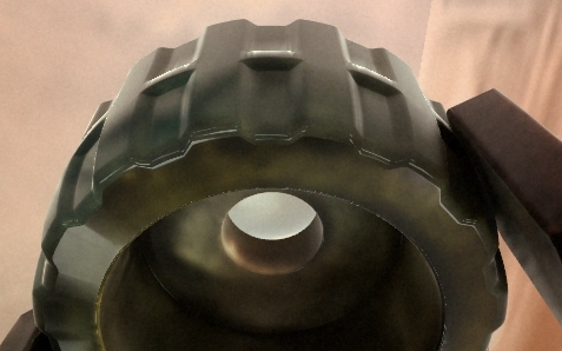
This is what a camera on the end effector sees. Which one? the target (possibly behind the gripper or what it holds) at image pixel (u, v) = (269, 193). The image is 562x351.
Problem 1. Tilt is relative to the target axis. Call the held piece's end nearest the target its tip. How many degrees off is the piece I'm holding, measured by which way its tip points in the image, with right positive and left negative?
3.7°

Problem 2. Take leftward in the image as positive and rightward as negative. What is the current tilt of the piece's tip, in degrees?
-3.7°

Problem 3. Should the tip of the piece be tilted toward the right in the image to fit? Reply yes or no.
no
